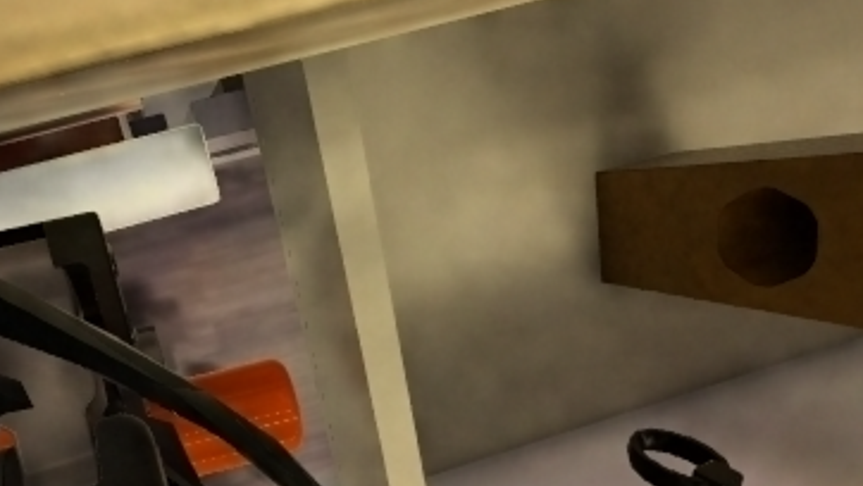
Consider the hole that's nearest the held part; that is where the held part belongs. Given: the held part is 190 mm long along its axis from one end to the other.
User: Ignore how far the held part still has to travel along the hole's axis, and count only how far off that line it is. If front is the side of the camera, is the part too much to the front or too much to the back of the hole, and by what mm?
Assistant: Too much to the back, 2.8 mm.
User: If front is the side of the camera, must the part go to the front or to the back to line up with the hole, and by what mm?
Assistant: To the front, 2.8 mm.
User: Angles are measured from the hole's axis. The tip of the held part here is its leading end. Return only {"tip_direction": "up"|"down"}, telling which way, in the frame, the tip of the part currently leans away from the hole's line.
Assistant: {"tip_direction": "down"}
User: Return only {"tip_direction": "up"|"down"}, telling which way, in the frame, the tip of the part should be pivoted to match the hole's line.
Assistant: {"tip_direction": "up"}
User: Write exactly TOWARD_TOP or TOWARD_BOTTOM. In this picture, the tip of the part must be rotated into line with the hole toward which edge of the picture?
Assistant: TOWARD_TOP
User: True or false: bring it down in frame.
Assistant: False
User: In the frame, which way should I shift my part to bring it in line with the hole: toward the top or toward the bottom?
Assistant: top
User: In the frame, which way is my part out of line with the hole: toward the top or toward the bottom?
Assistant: bottom
